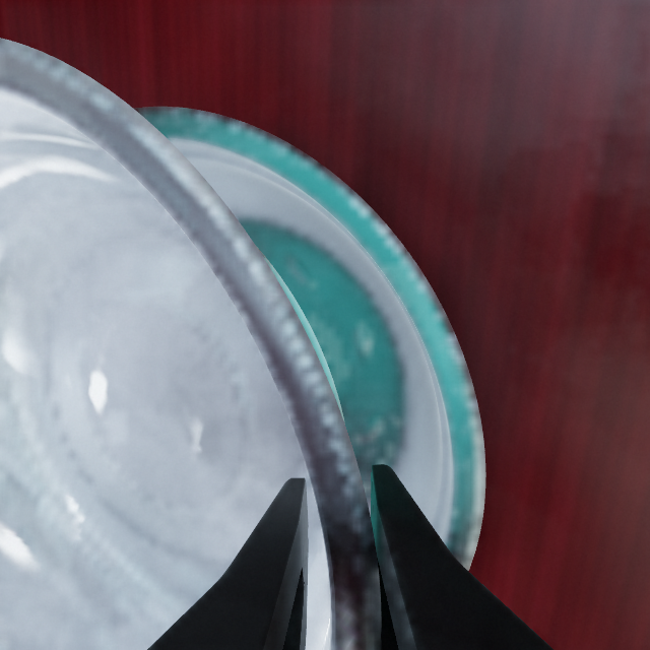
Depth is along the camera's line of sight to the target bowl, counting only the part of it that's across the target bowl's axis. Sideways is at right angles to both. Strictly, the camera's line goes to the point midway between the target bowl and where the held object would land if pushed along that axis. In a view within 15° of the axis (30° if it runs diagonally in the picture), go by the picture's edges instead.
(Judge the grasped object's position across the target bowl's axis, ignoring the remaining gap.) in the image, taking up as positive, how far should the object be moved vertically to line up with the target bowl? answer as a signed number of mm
-8.7 mm
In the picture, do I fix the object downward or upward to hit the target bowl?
Fix it downward in the picture.
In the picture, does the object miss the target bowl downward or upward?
It misses upward in the picture.
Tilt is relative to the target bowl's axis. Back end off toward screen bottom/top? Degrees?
Toward screen top, 2.7°
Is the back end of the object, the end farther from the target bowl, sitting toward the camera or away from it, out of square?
Away from it
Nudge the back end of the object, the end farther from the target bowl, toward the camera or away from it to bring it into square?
Toward the camera
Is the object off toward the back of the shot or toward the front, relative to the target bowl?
Toward the front
